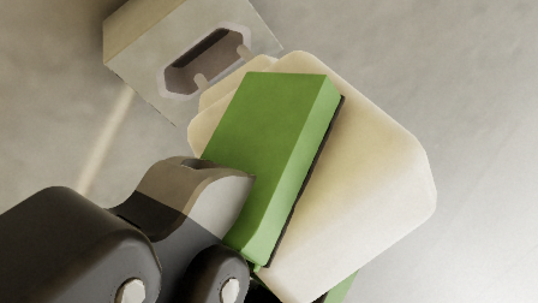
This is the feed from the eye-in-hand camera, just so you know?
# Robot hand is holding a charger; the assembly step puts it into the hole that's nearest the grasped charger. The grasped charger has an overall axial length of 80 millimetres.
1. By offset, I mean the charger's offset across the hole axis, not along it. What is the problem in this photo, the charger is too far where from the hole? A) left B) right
B

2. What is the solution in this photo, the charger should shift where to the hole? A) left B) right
A
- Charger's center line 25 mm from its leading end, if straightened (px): (239, 104)
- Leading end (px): (220, 63)

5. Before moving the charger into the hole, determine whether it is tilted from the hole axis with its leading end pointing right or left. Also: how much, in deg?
7.3° left
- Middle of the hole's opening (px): (203, 62)

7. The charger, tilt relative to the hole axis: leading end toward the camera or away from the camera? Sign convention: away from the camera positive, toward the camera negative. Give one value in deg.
1.2

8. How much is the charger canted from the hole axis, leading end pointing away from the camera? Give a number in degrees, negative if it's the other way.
1.2
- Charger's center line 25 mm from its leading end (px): (248, 99)
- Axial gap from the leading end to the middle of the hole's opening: 2.8 mm
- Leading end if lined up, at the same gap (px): (205, 66)
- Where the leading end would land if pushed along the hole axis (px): (218, 59)
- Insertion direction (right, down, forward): [-0.24, -0.52, 0.82]
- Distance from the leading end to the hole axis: 5.4 mm
